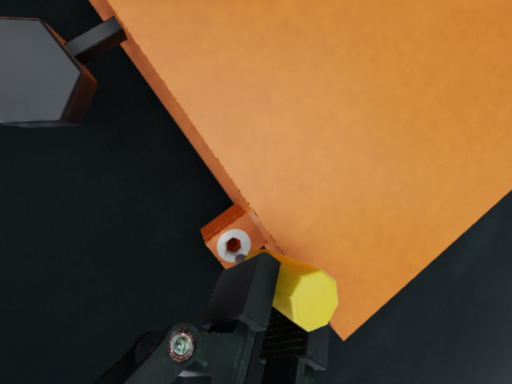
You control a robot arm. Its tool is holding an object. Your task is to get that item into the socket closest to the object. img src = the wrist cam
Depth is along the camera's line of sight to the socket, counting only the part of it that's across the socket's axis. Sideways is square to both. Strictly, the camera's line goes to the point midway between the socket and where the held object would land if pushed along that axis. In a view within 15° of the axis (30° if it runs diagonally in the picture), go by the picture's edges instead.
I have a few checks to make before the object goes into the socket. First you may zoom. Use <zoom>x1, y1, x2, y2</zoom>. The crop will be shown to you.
<zoom>180, 210, 280, 310</zoom>
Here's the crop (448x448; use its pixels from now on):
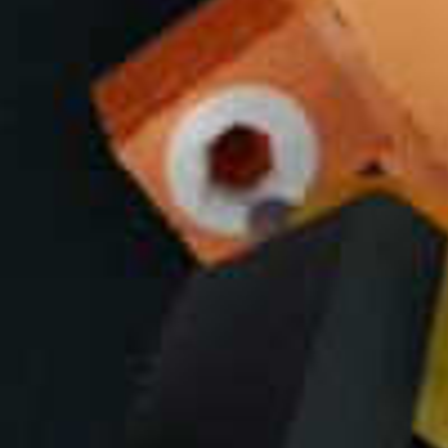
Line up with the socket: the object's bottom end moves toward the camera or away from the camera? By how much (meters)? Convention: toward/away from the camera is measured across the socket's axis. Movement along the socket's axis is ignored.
toward, 0.0047 m
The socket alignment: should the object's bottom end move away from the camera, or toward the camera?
toward
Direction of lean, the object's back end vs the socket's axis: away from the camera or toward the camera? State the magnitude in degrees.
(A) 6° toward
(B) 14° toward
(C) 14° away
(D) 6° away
A
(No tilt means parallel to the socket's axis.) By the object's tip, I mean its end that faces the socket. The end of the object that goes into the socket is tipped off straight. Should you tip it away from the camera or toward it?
toward
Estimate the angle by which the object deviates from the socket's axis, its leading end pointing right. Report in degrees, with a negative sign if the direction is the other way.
-12
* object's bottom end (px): [257, 214]
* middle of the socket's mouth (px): [242, 160]
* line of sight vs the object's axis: 23°
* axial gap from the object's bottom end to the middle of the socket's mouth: 0.0020 m
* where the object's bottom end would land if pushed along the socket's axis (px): [252, 206]
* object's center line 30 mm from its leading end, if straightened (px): [350, 374]
